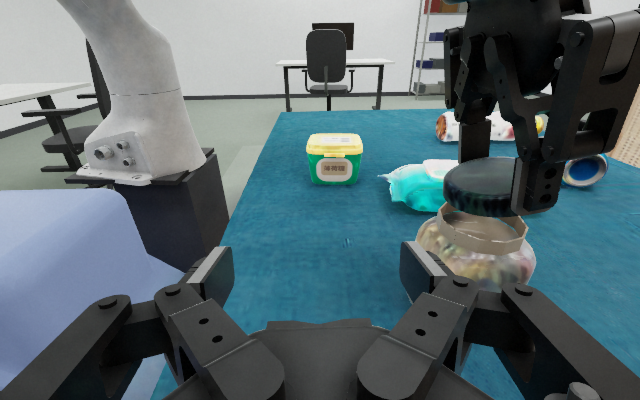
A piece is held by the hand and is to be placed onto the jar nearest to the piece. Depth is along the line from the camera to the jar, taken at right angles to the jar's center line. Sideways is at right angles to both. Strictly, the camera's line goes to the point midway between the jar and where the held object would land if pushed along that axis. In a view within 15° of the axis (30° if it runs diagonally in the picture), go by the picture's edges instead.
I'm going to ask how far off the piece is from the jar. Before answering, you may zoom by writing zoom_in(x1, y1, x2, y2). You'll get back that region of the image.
zoom_in(410, 150, 570, 310)
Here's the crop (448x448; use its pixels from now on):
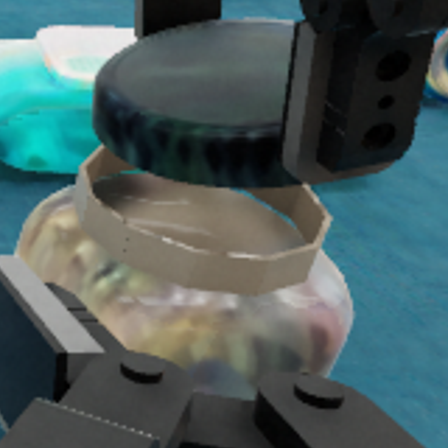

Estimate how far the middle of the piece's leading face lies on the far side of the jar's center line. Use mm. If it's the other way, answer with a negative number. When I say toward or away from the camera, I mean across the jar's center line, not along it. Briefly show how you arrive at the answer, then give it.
Bottom at [228, 117], jar at [199, 190]
Gap along the axis ≈ 19.6 mm
Pushed straight on, it lands at [209, 180]
Its miss has a component of 12.3 px away from the camera
Scale that way ≈ 1.73 px/mm
Offset = 12.3 / 1.73 = 7.1 mm
=> 7.1

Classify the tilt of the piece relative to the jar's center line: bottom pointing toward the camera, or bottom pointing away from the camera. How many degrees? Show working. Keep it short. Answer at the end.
If it were straight, the piece would be seen about 66° from end-on
It's seen about 60° from end-on
Its top leans 66 - 60 = 6° toward the camera, so its bottom points away from the camera
=> 6° away

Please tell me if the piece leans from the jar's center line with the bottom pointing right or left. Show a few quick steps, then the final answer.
Bottom at [228, 117]
10 mm back along its center line: [232, 84]
If it were straight, that would be at [239, 83]
The difference has a component of 6.8 px left
At about 4.41 px/mm, that's 6.8 / 4.41 = 1.5 mm
Its top leans asin(1.5 / 10) = 9° that way, so its bottom points right
=> Right

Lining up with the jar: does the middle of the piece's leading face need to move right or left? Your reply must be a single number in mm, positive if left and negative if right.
1.5

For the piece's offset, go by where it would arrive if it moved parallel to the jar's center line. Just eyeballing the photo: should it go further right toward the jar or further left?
It should go further left.

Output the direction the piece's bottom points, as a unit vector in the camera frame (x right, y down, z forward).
[0.21, 0.85, 0.49]

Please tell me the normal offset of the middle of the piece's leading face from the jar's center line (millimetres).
7.3
